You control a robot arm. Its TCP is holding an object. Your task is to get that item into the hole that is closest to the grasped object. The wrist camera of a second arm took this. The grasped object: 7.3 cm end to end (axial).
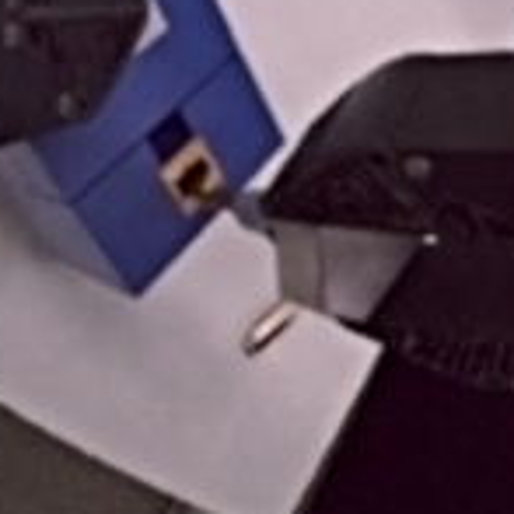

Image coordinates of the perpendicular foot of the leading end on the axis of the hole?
(199, 178)
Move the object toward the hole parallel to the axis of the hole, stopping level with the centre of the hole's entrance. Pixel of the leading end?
(185, 185)
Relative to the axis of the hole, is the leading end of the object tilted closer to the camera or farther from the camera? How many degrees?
farther, 2°
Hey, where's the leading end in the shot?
(191, 186)
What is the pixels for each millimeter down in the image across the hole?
3.3
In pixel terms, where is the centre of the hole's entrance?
(193, 176)
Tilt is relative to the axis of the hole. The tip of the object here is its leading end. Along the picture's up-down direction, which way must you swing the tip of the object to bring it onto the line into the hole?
Downward
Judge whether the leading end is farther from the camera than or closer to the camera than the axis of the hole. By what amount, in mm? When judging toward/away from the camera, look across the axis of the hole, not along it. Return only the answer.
closer, 2 mm
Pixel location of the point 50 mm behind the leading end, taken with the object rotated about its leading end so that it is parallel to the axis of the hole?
(313, 215)
